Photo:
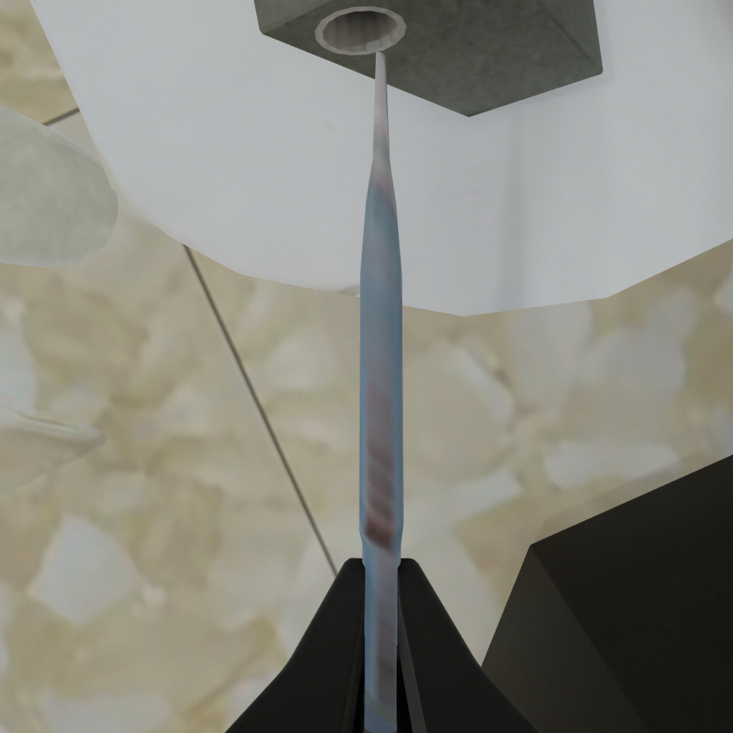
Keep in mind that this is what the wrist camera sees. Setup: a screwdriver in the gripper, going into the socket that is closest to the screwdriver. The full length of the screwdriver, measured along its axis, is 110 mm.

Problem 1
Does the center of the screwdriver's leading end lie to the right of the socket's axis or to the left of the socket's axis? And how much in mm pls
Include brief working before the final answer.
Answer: Leading end at x=380, y=55, socket at x=361, y=32
Gap along the axis ≈ 4.2 mm
Pushed straight in, it lands at x=375, y=25
Its miss has a component of 15.5 px to the right
Scale that way ≈ 6.8 px/mm
Offset = 15.5 / 6.8 = 2.3 mm
Final answer: 2.3 mm right
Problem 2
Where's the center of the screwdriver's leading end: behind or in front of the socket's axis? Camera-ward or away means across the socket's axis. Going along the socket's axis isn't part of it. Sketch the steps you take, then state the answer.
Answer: Leading end at x=380, y=55, socket at x=361, y=32
Gap along the axis ≈ 4.2 mm
Pushed straight in, it lands at x=375, y=25
Its miss has a component of 3.9 px toward the viewer
Scale that way ≈ 2.75 px/mm
Offset = 3.9 / 2.75 = 1.4 mm
Final answer: in front
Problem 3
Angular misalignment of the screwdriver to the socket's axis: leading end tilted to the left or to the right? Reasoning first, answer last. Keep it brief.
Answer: Leading end at x=380, y=55
50 mm back along its center line: x=380, y=391
If it were straight, that would be at x=438, y=385
The difference has a component of 58.0 px to the left
At about 6.44 px/mm, that's 58.0 / 6.44 = 9.0 mm
Its back end leans asin(9.0 / 50) = 10° that way, so its leading end points to the right
Final answer: right
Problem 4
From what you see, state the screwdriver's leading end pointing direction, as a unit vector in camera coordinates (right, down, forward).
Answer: [0.00, -0.99, -0.11]
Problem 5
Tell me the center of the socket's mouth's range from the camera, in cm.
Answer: 10.8 cm
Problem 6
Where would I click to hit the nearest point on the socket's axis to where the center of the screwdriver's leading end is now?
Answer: x=366, y=61
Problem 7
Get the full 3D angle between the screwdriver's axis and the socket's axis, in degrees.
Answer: 10
